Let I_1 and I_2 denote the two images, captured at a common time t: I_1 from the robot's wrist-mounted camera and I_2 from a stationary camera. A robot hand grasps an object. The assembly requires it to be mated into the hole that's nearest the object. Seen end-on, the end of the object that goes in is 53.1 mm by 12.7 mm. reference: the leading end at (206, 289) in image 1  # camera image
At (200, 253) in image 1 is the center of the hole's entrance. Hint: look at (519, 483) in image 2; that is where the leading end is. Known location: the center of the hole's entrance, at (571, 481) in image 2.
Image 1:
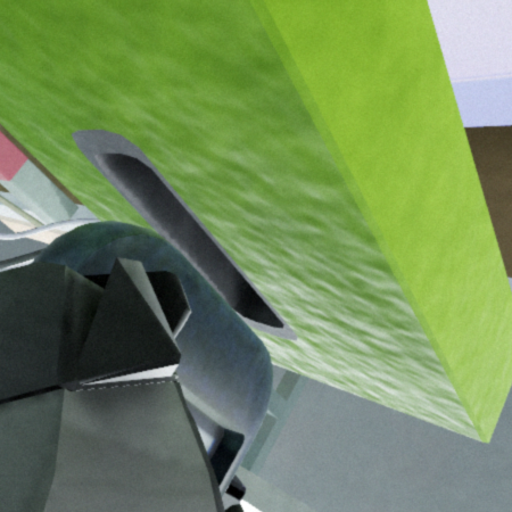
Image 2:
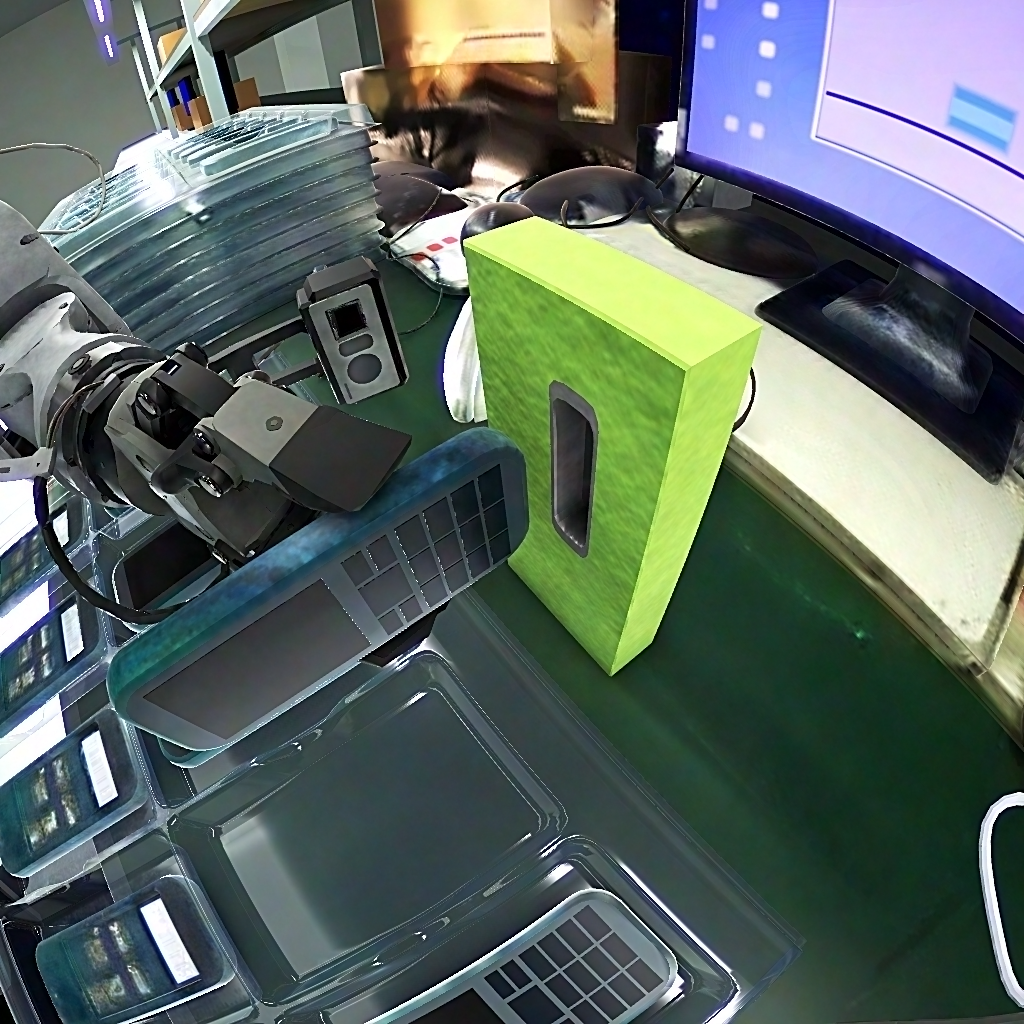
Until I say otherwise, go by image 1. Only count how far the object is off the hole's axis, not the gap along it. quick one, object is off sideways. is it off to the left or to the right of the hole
to the right
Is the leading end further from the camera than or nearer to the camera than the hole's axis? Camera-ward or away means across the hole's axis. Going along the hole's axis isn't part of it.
Nearer
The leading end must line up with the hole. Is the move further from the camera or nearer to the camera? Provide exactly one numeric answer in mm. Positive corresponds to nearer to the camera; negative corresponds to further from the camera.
-12.6
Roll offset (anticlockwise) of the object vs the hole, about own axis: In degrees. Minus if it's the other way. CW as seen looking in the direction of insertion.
-1
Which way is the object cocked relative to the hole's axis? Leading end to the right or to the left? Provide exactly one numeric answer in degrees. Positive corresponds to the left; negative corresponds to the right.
0
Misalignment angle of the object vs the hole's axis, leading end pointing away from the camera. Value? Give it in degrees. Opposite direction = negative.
0
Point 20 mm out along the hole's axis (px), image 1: (145, 339)
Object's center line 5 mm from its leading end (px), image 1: (191, 314)
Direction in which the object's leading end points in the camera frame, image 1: [0.52, -0.81, 0.29]
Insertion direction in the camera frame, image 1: [0.51, -0.81, 0.29]
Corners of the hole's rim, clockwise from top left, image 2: (552, 391), (594, 423), (584, 552), (554, 522)
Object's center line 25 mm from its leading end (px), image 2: (448, 528)
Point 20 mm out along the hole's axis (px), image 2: (514, 518)
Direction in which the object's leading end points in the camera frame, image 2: [0.79, -0.52, 0.32]
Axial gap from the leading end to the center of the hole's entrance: 9.3 mm
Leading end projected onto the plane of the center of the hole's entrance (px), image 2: (543, 467)
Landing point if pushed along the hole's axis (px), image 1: (233, 246)
